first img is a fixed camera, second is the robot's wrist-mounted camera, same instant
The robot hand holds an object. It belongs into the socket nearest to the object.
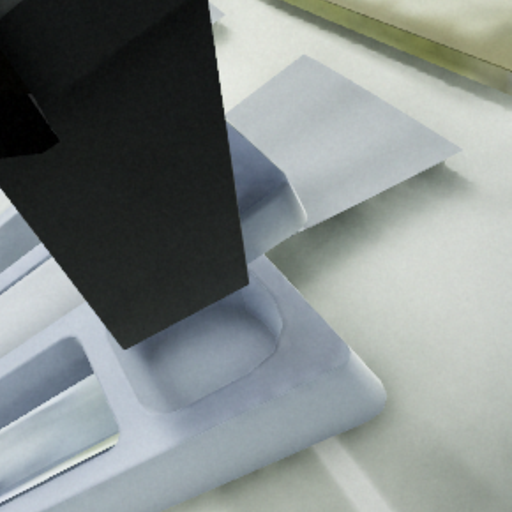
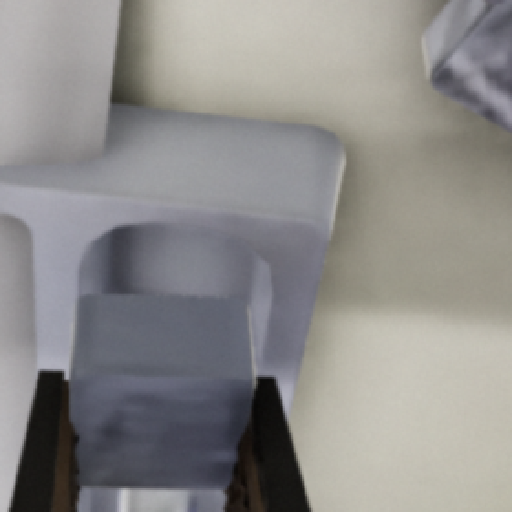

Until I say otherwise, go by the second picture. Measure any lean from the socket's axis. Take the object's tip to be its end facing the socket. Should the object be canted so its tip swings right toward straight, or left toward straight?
Right
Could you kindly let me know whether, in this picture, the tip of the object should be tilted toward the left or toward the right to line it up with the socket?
The tip should be tilted toward the right.
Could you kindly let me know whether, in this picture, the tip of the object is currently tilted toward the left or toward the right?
The tip is tilted toward the left.
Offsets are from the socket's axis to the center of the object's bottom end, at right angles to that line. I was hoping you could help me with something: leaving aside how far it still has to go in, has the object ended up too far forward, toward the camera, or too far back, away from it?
forward
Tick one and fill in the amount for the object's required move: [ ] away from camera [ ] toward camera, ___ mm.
Away from camera, 17 mm
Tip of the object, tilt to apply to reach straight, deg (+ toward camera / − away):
-5°
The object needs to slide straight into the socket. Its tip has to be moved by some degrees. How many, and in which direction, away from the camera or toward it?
5 degrees, away from the camera.
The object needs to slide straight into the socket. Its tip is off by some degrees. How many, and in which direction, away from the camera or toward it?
5 degrees, toward the camera.
